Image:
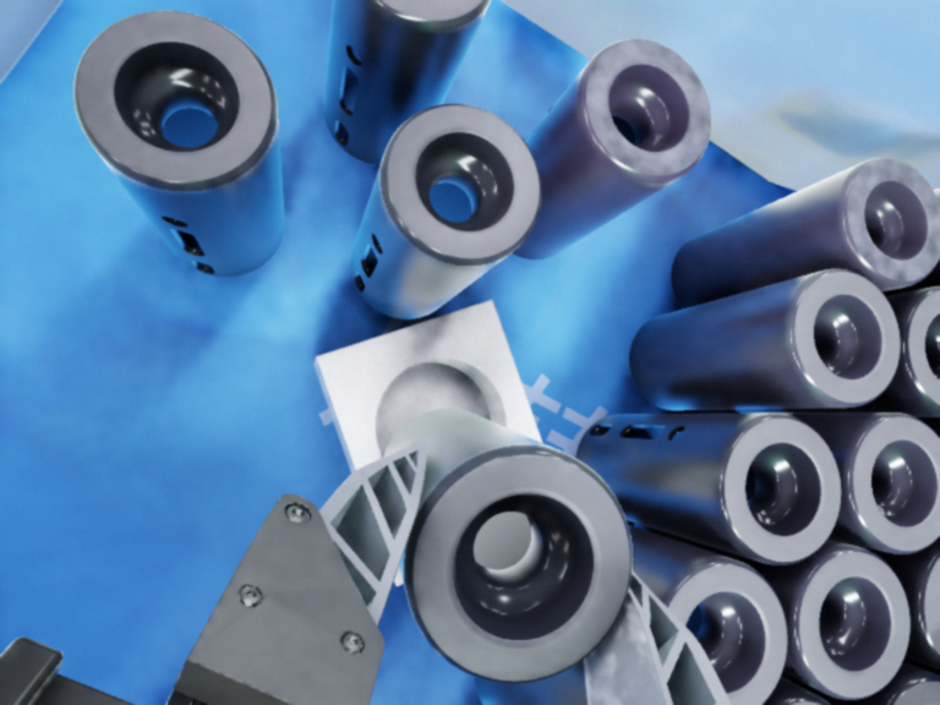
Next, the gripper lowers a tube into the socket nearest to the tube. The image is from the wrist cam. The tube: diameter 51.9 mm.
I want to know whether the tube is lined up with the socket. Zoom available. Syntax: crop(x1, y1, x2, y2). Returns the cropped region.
crop(270, 290, 630, 650)
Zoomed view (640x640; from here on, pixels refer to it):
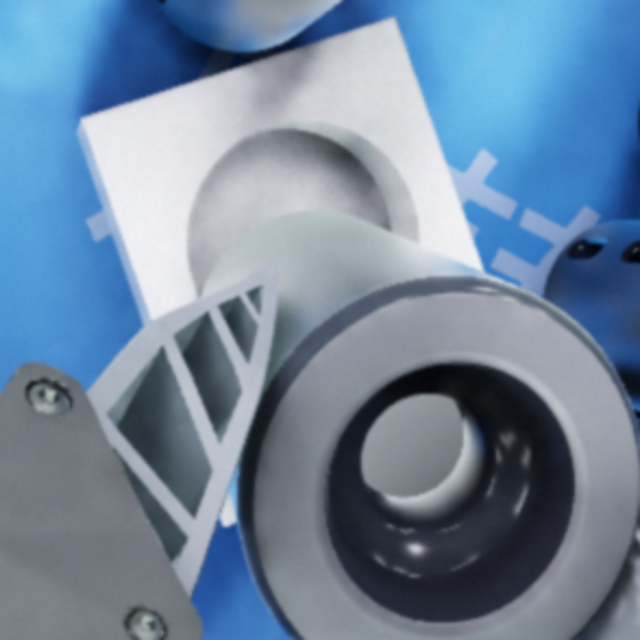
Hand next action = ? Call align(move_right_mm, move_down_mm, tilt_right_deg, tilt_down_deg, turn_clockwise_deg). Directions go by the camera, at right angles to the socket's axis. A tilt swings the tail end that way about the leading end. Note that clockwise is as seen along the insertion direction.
align(0.2, -19.0, 5, -5, 0)
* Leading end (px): (313, 326)
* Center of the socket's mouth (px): (306, 239)
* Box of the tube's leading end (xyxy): [195, 209, 426, 443]
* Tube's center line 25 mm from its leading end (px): (332, 349)
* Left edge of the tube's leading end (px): (195, 327)
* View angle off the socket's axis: 13.3 degrees
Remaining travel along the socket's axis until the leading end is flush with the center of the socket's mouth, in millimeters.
Unclear from nearly end-on: probably 0 to 13 mm. A side view would settle it.
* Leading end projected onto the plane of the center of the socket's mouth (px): (305, 323)
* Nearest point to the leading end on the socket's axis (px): (315, 240)
